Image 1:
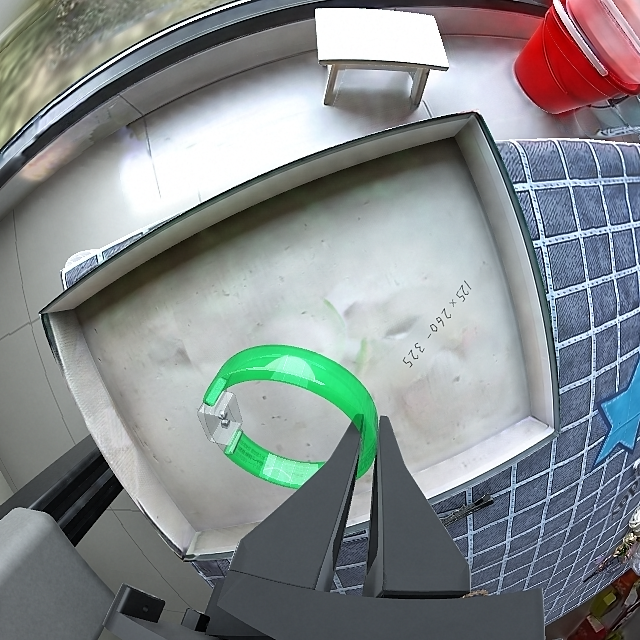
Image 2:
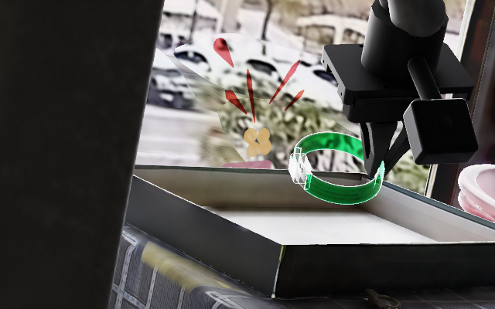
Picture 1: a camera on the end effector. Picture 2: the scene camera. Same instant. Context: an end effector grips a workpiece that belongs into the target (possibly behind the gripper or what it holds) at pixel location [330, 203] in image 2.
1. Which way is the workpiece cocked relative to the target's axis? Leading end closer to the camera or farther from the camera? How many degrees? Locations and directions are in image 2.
farther, 25°
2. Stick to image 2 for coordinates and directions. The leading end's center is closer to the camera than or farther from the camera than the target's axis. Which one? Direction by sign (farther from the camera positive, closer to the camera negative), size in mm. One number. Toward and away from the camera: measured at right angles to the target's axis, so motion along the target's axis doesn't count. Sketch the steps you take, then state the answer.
Image 2: leading end at (335, 174), target at (330, 203)
Image 1: leading end at (293, 417), target at (300, 392)
Let g be the gap along the axis, d the offset away from image 2's camera, and s the offset to the right in image 2
s ≈ -0.6 mm
In image 2 it looks 23.3 mm out along the axis: 0.98 g + 0.19 d = 23.3
In image 1 it looks 11.1 mm out along the axis: 0.38 g - 0.9 d + 0.23 s = 11.1
Solving: g = 24.2 mm, d = -2.3 mm
Answer: -2.3
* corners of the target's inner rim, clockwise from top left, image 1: (39, 313), (476, 112), (561, 432), (183, 560)
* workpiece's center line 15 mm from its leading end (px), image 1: (284, 444)
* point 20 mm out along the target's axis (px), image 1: (297, 409)
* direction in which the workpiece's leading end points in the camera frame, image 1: [0.18, -0.52, 0.83]
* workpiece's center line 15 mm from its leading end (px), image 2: (339, 159)
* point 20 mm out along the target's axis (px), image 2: (335, 179)
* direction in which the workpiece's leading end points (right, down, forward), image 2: [-0.12, 0.81, 0.57]
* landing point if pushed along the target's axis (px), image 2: (329, 204)
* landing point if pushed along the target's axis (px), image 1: (297, 395)
